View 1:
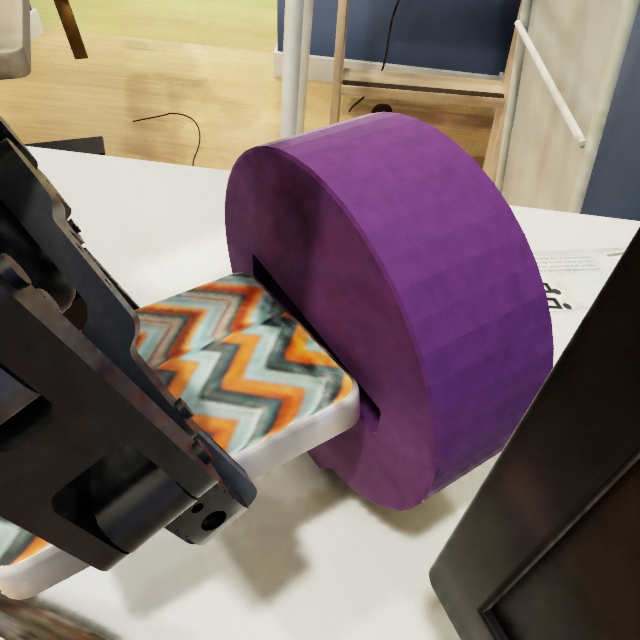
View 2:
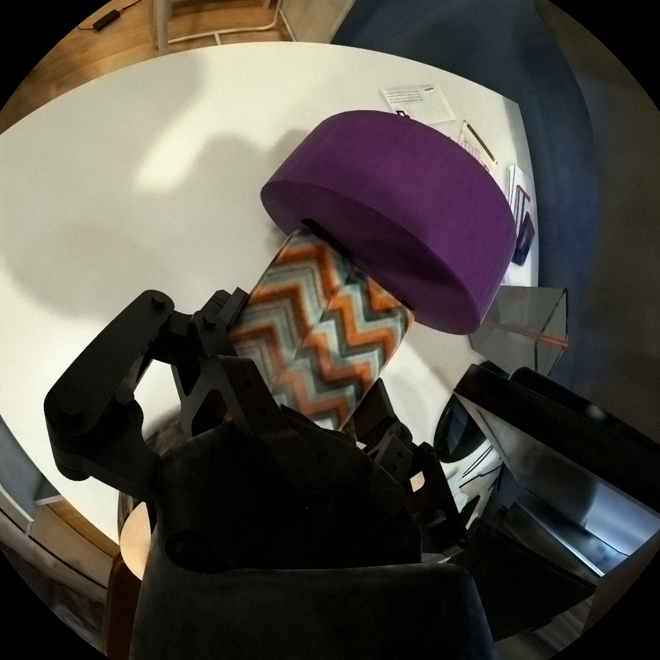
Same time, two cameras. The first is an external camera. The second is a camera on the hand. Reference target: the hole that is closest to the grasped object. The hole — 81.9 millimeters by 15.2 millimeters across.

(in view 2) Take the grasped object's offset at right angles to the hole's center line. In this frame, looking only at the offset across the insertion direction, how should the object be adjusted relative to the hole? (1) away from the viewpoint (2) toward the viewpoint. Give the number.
1
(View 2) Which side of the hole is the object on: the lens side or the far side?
the lens side
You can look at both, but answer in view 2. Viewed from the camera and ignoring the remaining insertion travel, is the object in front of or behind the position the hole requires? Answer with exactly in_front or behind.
in_front
